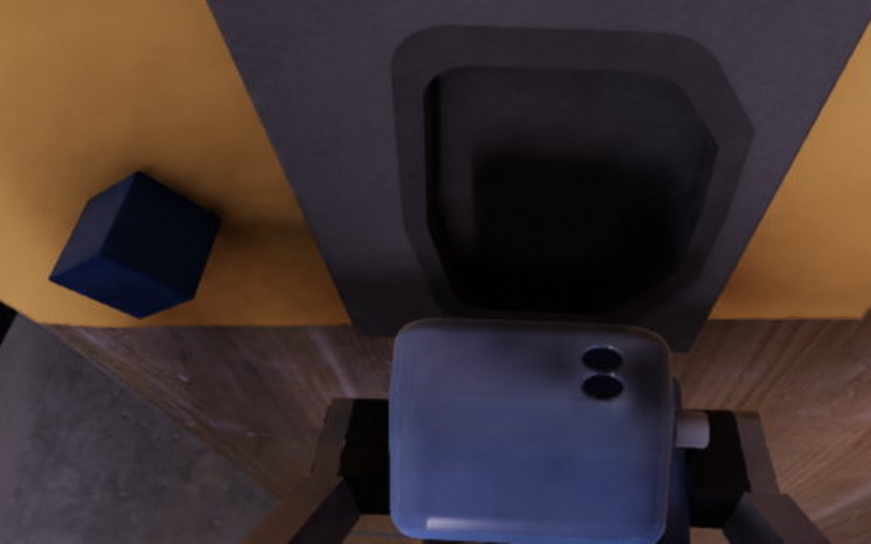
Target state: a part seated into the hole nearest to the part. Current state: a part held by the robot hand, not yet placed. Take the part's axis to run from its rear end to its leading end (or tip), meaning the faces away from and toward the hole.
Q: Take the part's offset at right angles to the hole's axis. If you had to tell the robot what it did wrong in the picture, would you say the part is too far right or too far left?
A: I'd say it's too far left.
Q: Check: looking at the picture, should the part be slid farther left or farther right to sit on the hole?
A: Farther right
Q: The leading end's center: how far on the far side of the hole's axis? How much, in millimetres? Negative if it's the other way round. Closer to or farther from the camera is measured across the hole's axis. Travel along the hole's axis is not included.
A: 14.5
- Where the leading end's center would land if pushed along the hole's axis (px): [546, 256]
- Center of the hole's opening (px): [559, 221]
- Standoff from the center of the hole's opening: 27.3 mm
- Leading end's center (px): [542, 368]
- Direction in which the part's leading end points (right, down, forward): [0.04, -0.92, 0.40]
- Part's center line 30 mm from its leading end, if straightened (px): [538, 524]
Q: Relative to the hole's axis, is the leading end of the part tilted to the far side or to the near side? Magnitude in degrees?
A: Near side, 11°
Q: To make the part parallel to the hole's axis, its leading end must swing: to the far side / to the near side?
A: Far side
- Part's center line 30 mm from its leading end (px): [539, 526]
